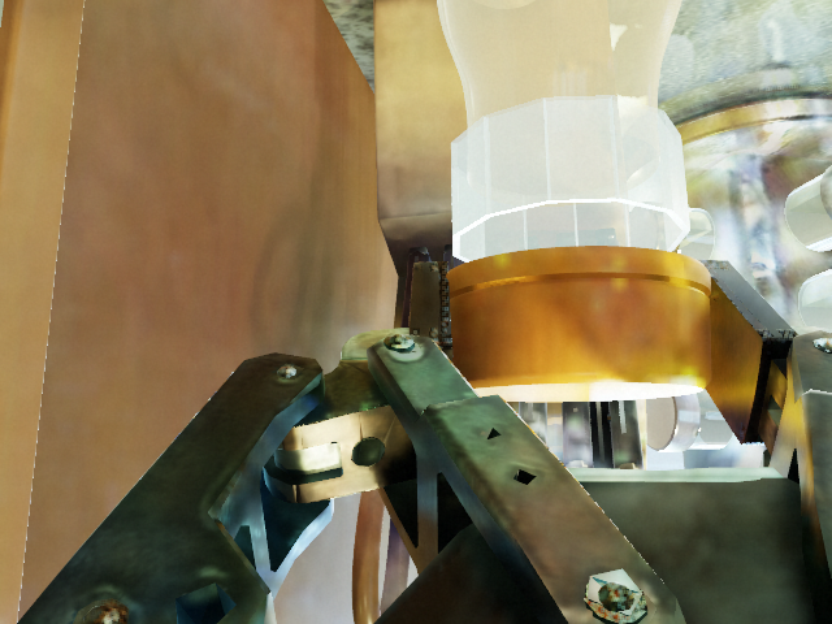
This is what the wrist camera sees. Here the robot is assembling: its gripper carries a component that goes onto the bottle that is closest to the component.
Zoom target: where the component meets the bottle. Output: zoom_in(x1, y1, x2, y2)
zoom_in(320, 100, 770, 550)
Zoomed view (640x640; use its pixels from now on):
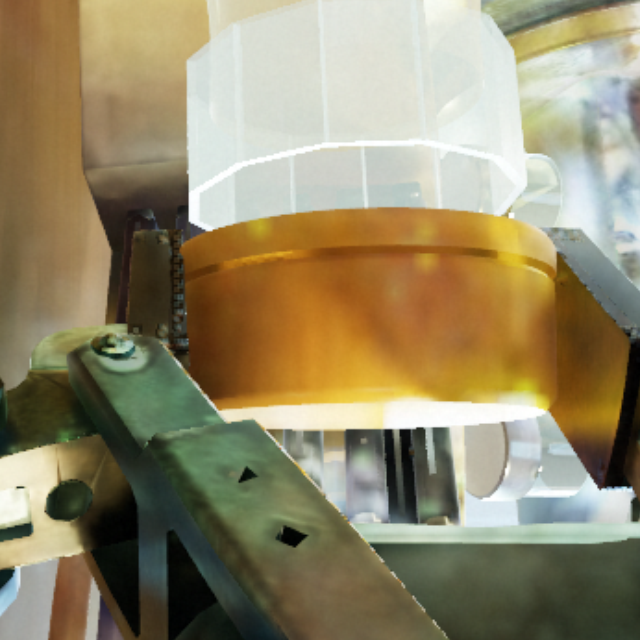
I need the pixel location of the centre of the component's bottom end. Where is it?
[356, 254]
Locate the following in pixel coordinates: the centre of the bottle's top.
[350, 205]
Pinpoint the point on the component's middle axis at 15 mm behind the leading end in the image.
[359, 357]
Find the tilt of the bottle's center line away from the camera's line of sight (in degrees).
71.1
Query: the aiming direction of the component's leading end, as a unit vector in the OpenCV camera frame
[0.01, -0.98, 0.19]
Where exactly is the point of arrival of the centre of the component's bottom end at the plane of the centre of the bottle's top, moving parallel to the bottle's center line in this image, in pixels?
[353, 212]
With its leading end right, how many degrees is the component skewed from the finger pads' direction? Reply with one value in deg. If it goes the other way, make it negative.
0.9
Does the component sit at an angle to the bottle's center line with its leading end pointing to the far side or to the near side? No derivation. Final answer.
near side
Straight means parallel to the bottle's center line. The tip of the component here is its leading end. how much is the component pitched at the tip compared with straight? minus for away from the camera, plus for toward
+3.2°
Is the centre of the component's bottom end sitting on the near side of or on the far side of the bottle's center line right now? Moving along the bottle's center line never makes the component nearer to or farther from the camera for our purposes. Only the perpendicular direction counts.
far side
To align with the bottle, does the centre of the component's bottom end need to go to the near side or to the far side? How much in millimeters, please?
3.3 mm to the near side
